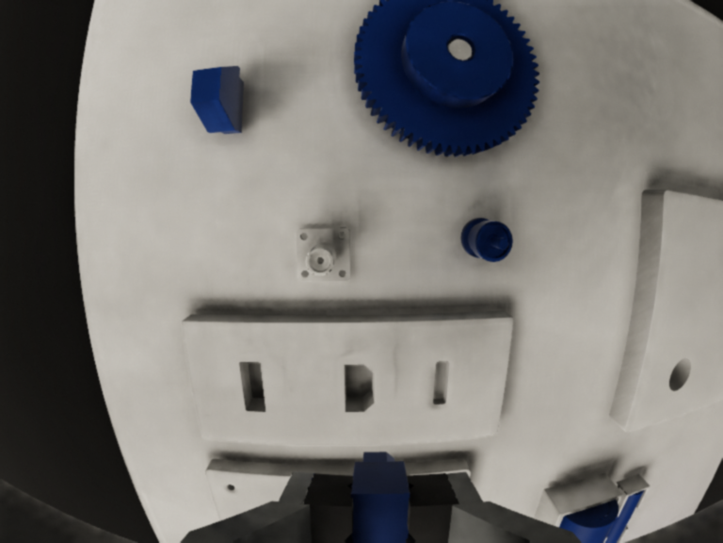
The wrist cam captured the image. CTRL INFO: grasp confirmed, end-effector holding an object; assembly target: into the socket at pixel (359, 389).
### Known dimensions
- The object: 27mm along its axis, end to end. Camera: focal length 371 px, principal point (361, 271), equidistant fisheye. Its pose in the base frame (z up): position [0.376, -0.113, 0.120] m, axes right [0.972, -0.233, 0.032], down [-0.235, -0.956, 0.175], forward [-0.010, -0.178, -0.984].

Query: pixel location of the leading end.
(378, 478)
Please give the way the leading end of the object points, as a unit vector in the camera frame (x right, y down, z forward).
[0.03, 0.07, 1.00]
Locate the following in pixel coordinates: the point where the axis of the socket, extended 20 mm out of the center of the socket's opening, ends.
(361, 420)
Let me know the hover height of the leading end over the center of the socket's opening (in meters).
0.0349
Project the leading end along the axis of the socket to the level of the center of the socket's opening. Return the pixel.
(371, 413)
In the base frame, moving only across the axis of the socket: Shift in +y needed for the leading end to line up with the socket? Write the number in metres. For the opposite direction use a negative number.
+0.0108
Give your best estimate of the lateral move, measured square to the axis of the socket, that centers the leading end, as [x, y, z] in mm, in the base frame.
[-1.8, 10.8, 0.0]
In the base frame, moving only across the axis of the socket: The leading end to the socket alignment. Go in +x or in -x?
-x
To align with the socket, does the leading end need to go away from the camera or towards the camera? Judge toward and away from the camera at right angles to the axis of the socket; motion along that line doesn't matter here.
towards
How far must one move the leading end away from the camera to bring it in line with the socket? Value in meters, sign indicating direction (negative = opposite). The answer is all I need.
-0.0104
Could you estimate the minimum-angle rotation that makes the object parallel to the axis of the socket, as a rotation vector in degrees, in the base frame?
[14, 0, 0]
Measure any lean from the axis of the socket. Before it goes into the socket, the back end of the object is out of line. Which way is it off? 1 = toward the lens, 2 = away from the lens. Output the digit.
1
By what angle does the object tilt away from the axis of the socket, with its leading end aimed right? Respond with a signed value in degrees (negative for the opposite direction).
+3
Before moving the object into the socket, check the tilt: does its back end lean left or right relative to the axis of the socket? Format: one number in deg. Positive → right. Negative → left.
-3
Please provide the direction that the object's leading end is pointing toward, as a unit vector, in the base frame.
[0.01, -0.25, -0.97]
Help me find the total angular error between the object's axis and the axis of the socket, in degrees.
14
